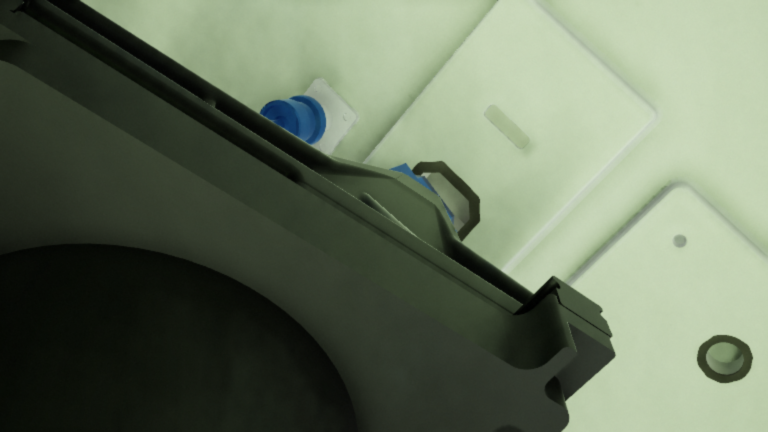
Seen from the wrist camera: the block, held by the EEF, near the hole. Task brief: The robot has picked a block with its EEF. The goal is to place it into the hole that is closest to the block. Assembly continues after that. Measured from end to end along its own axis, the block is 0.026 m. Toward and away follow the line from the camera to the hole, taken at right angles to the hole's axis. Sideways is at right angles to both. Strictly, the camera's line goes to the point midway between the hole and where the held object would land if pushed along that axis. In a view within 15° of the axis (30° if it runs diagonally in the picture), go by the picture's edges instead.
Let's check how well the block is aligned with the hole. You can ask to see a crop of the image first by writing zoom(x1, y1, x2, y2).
zoom(380, 100, 540, 260)
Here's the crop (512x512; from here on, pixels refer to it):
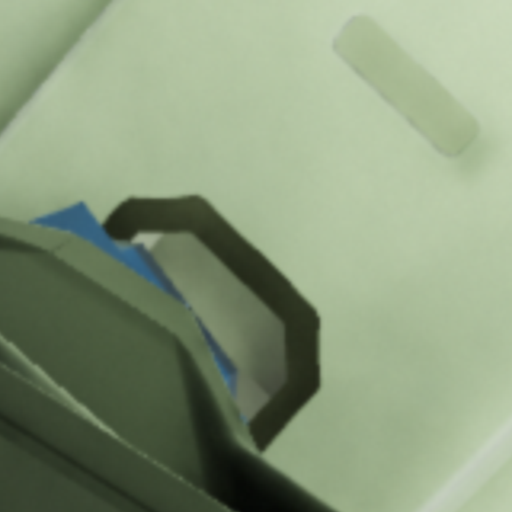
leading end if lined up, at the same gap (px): [137, 350]
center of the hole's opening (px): [201, 318]
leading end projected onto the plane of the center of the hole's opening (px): [216, 304]
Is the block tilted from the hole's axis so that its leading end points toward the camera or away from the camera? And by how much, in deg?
0°
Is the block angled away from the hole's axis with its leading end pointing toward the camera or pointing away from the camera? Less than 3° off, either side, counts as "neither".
neither
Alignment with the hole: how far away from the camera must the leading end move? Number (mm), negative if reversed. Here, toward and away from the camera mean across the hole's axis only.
2
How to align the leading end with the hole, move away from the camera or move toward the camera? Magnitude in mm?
away, 2 mm
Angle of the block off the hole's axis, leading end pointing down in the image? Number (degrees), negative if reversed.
0
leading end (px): [154, 336]
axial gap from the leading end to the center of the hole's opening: 16 mm
